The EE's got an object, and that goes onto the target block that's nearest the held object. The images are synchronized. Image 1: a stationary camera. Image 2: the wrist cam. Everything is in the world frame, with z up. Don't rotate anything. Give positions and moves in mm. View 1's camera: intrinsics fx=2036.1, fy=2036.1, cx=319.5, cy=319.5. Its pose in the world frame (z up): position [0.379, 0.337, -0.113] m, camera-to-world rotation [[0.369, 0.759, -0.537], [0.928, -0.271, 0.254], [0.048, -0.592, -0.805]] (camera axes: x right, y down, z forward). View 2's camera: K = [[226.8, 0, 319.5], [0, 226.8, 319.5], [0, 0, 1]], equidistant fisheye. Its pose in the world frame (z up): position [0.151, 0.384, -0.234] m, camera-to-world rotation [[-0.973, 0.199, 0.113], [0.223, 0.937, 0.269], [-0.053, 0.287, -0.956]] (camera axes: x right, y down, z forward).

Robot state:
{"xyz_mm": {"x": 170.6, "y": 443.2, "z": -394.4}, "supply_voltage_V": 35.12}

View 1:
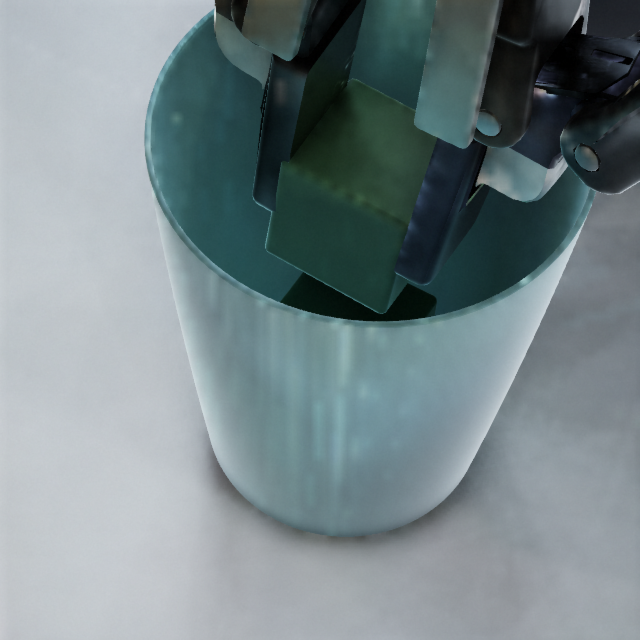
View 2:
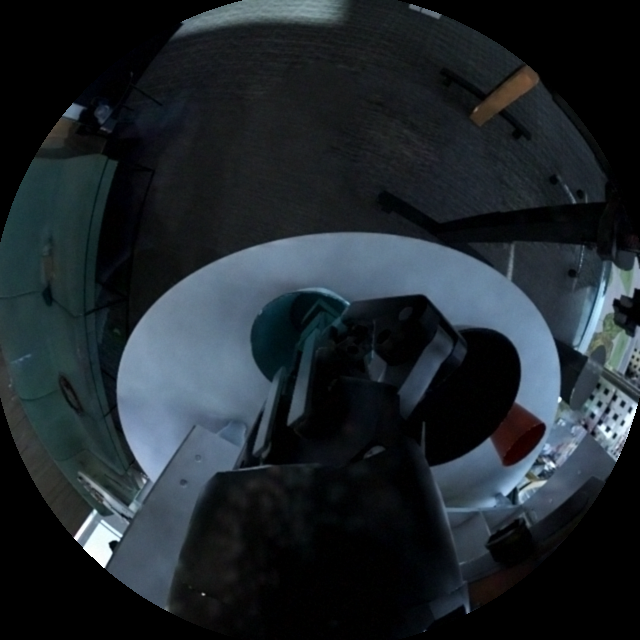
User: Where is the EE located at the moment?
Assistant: {"x": 170.6, "y": 443.2, "z": -394.4}
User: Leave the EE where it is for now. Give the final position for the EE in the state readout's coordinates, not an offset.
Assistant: {"x": 170.6, "y": 443.2, "z": -394.4}
